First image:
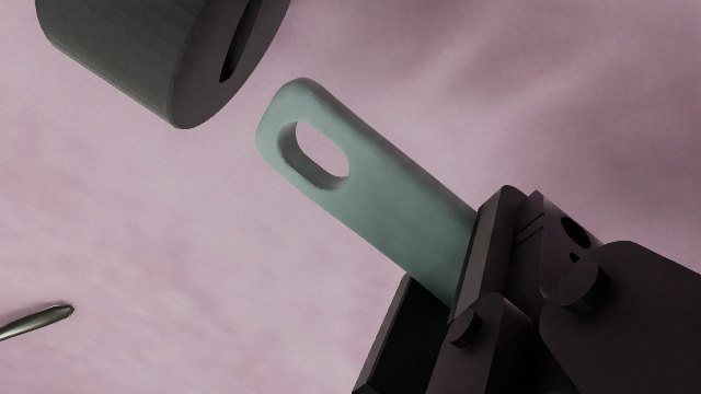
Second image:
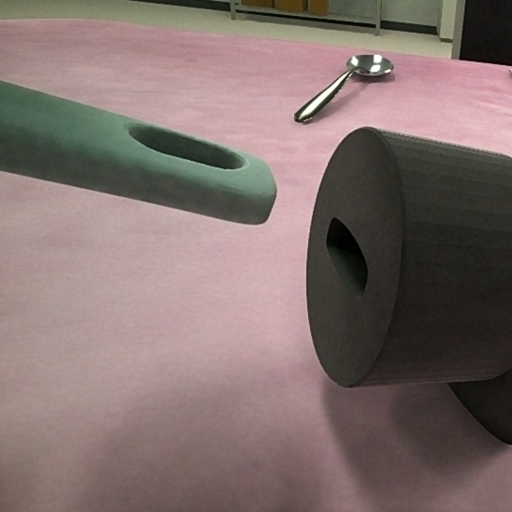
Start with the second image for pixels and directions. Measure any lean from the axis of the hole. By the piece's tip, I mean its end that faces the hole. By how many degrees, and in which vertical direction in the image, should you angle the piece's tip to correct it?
8° up

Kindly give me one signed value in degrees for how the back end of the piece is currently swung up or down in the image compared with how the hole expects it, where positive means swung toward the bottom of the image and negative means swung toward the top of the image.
-8°

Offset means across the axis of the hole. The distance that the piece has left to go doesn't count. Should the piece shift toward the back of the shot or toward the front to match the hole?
Toward the front

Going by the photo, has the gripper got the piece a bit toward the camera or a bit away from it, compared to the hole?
A bit away from the camera, 1.3 mm.

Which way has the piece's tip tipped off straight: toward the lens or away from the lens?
Away from the lens, by 4°.

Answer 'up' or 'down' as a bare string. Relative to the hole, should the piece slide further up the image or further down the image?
down
